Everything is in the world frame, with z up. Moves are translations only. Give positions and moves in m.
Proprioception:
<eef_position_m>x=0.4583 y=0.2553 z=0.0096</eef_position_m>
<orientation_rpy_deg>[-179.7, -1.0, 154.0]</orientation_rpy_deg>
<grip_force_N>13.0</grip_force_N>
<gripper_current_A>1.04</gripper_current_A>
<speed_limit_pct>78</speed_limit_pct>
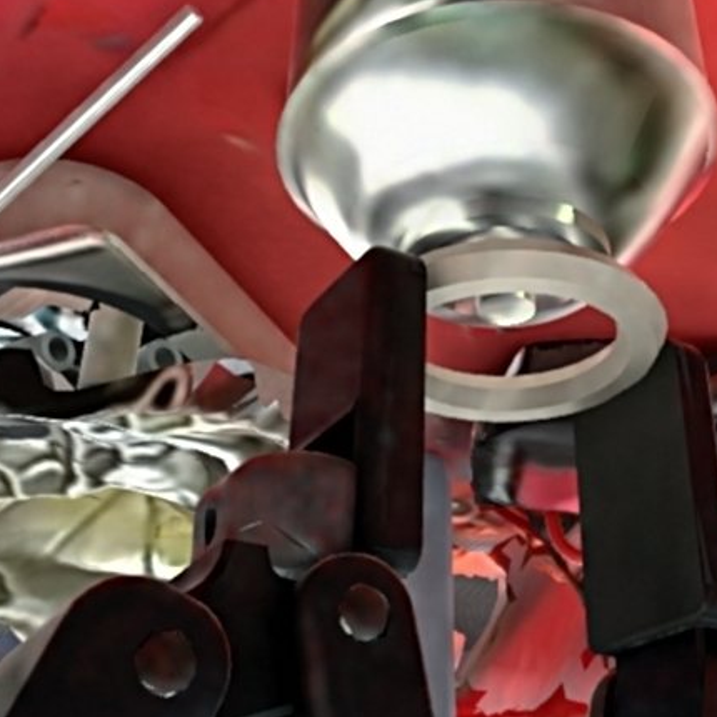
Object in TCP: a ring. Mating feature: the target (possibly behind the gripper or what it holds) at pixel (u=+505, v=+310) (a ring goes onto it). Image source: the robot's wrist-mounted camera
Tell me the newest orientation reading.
[-179.7, -1.0, 154.0]
